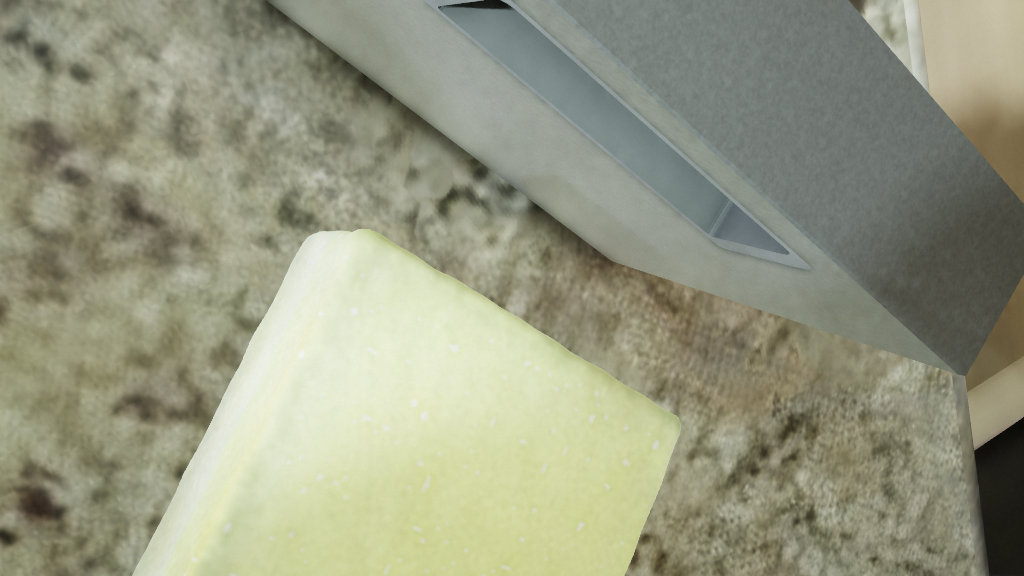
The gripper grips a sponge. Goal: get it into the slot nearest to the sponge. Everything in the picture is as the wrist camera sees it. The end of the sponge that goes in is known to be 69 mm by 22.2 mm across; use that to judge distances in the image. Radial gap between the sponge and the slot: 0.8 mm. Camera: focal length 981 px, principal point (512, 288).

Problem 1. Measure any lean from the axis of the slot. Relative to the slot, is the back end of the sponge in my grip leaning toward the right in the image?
Yes

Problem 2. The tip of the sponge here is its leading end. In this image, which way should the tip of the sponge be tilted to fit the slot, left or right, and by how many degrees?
Right, 8 degrees

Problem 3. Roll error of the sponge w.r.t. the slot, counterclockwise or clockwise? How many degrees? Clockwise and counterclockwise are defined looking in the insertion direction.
Counterclockwise, 1 deg

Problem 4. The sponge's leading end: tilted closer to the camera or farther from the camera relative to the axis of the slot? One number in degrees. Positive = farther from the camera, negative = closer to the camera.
8

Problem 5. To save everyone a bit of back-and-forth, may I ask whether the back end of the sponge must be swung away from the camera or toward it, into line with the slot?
Away
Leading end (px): (508, 324)
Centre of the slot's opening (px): (624, 137)
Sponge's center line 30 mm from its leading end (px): (432, 498)
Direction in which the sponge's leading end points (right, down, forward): [0.40, -0.89, 0.22]
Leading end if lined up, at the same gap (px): (508, 324)
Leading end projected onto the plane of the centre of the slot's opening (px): (624, 137)
